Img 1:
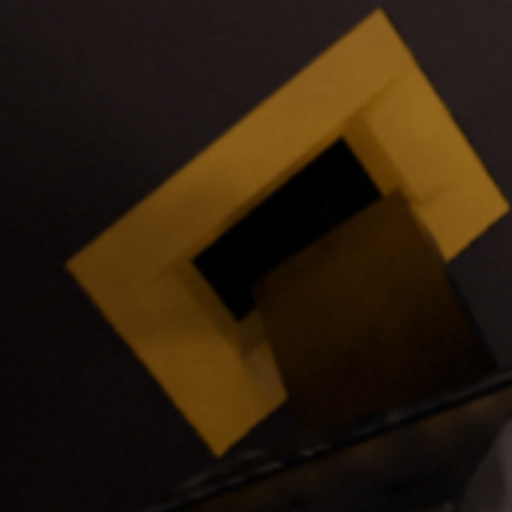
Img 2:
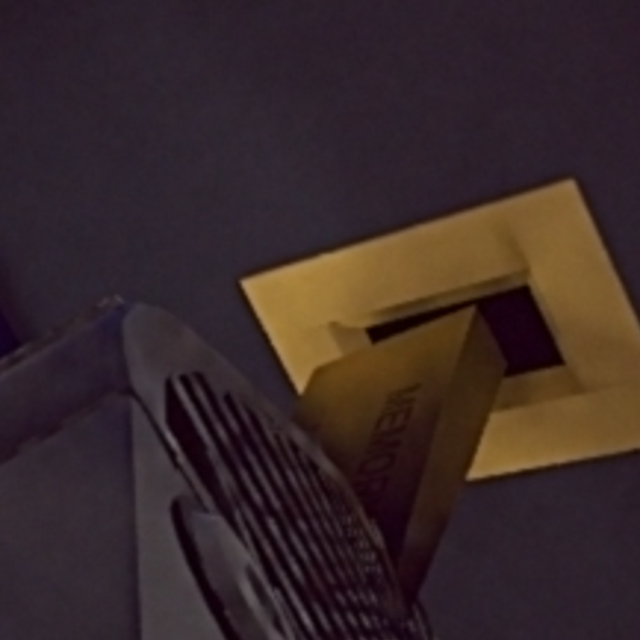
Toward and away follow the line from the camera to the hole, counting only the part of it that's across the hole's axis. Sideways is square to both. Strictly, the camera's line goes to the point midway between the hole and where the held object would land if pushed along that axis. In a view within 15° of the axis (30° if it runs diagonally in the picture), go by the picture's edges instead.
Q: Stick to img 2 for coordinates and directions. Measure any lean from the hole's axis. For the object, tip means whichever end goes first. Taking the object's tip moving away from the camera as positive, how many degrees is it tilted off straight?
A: 12.8°
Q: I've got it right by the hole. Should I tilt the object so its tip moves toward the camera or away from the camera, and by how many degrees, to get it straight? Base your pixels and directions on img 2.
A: Tip toward the camera, 12.8°
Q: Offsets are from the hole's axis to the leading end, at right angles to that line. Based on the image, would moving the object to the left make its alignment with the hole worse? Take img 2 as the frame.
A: Yes
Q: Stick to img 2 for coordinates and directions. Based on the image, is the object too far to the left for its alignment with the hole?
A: Yes
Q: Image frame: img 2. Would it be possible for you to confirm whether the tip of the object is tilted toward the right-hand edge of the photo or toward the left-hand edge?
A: It is tilted toward the left-hand edge.
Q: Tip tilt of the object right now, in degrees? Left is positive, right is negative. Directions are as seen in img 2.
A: +9.0°
